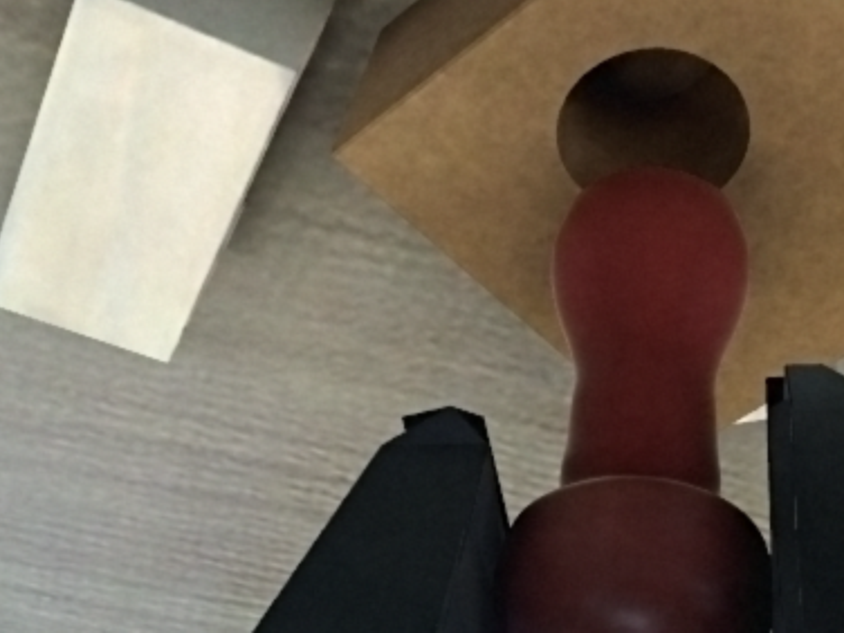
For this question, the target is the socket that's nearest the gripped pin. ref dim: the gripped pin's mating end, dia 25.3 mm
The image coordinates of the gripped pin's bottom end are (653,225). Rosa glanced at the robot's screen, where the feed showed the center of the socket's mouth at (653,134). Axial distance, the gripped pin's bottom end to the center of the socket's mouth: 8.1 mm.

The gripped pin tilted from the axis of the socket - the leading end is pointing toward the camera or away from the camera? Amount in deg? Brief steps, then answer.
If it were straight, the gripped pin would be seen about 36° from end-on
It's seen about 49° from end-on
Its tail end leans 49 - 36 = 13° away from the camera, so its leading end points toward the camera
Answer: toward, 13°

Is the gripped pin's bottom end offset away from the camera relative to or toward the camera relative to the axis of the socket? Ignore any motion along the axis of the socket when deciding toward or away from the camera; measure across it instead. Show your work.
Leading end at (653,225), socket at (653,134)
Gap along the axis ≈ 8.1 mm
Pushed straight in, it lands at (650,190)
Its miss has a component of 55.5 px away from the camera
Scale that way ≈ 6.13 px/mm
Offset = 55.5 / 6.13 = 9.1 mm
Answer: away

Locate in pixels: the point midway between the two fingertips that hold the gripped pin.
(638,476)

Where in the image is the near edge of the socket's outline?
(645,48)

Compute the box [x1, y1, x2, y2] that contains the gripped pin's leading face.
[565, 163, 741, 280]

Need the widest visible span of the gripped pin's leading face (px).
176 px

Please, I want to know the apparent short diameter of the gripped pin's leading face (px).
117 px

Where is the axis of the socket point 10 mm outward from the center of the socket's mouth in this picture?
(657,175)
